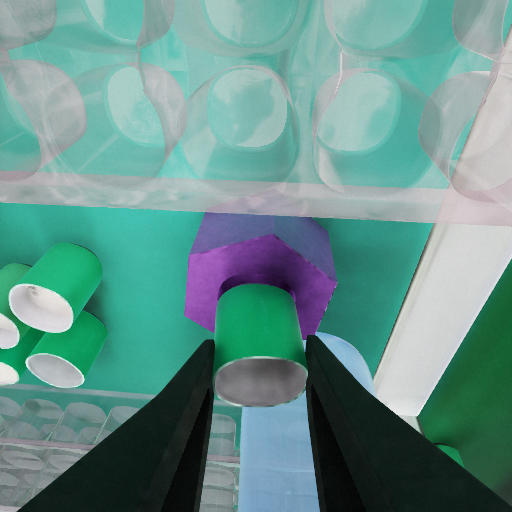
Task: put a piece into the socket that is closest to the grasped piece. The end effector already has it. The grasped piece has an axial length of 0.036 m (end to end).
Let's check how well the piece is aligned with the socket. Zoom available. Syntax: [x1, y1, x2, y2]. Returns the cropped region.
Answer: [150, 240, 370, 460]
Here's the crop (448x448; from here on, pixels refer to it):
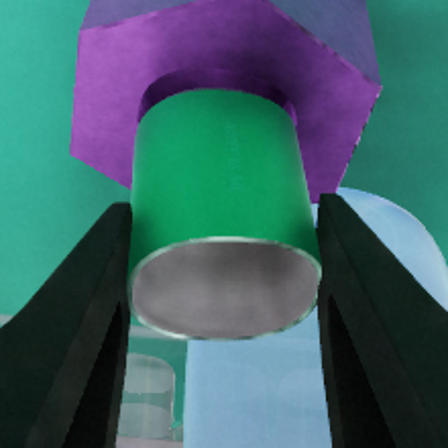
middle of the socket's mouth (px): (216,125)
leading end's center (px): (214,128)
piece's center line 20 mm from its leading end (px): (219,212)
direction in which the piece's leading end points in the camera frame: [-0.05, -0.61, 0.79]
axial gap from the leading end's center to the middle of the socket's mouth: 3 mm
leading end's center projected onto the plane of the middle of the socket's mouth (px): (215,119)
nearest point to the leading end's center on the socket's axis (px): (215,134)

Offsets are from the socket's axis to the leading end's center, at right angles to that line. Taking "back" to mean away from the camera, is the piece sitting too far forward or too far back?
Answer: too far forward

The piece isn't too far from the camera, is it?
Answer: No, it isn't.

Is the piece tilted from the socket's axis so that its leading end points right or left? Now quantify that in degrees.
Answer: left, 7 degrees
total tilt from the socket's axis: 7 degrees
